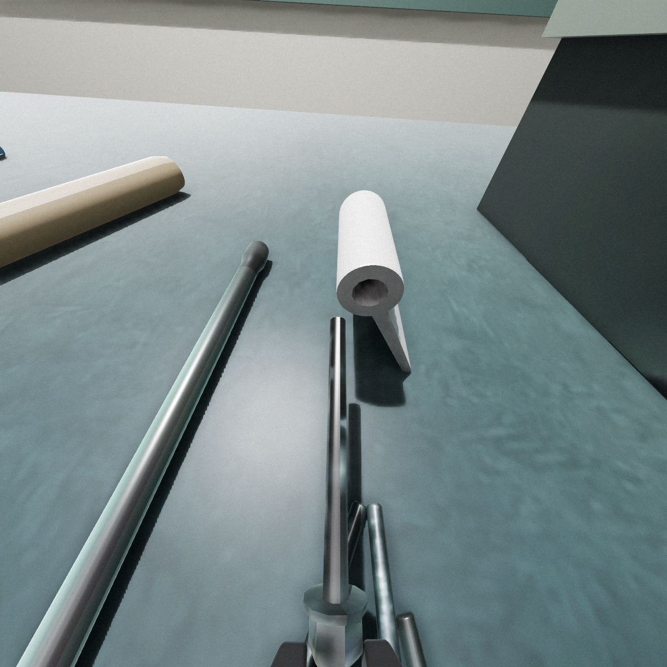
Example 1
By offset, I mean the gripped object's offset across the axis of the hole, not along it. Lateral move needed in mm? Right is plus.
9.0 mm

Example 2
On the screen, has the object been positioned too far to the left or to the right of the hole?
It has been positioned too far to the left.

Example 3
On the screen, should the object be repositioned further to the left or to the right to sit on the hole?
It should be repositioned further to the right.

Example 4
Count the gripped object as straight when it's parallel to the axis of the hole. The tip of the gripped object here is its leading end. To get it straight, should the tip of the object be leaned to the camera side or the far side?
Lean it 10° to the far side.

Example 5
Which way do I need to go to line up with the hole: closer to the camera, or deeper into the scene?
Closer to the camera.

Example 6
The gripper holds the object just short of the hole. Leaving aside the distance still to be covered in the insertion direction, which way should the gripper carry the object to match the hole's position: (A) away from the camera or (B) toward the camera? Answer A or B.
B
